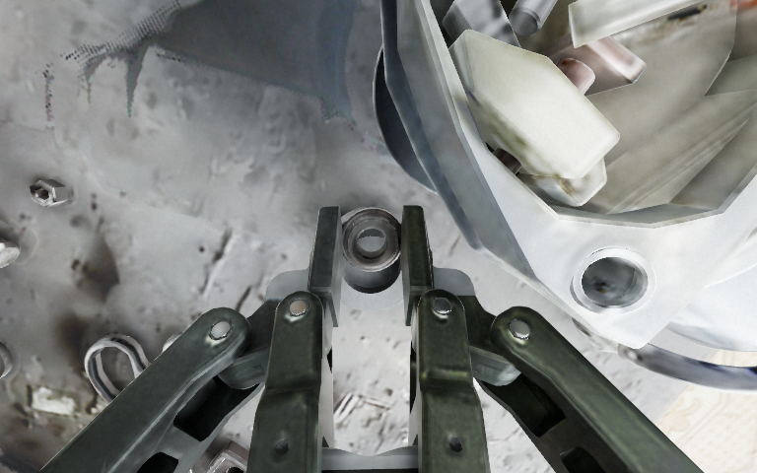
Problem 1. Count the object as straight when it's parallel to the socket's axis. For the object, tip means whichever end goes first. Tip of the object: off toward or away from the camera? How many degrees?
Away, 5°
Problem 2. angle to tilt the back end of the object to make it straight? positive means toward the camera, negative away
-5°
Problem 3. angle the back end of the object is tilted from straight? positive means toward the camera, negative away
+5°
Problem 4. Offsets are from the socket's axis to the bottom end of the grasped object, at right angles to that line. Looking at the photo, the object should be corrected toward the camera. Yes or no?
No
